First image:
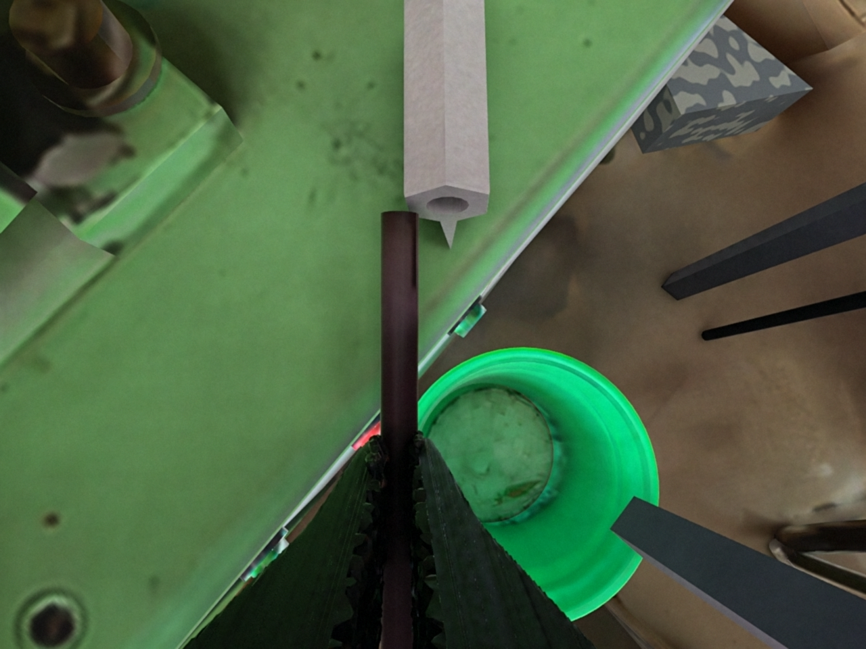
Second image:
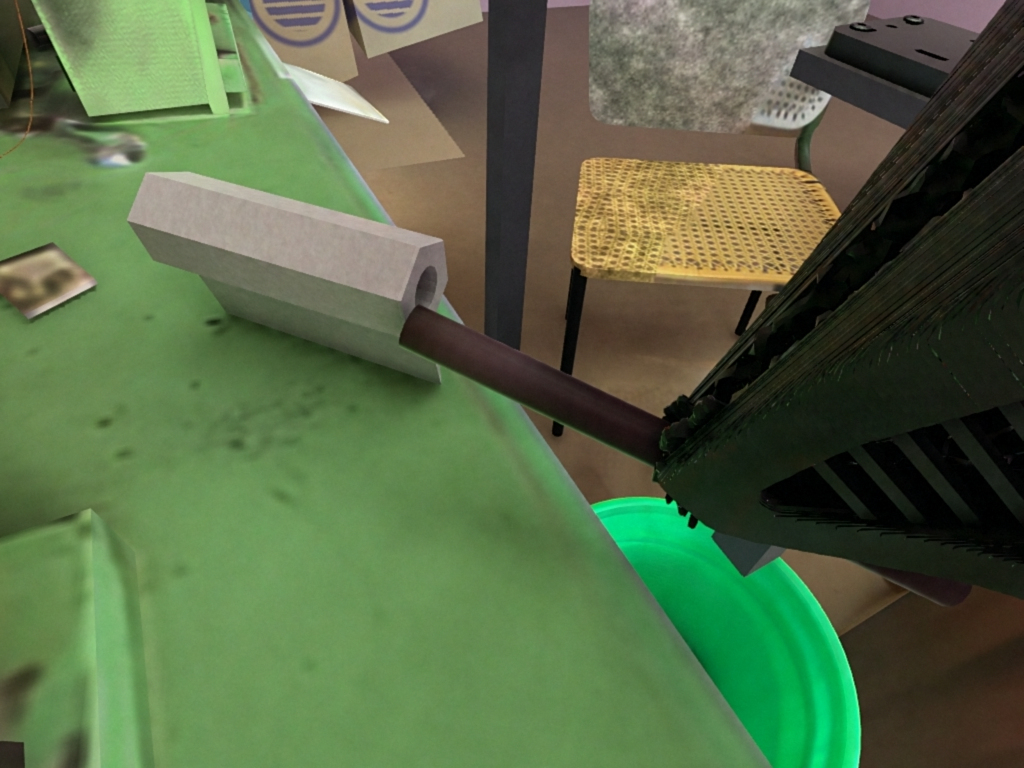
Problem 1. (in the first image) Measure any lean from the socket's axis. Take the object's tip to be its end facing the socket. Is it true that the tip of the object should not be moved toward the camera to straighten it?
Yes
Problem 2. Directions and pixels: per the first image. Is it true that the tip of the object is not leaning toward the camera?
No
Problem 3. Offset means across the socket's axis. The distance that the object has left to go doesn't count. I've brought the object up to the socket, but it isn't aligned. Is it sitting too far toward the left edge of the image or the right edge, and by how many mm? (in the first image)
The left edge, 9.5 mm
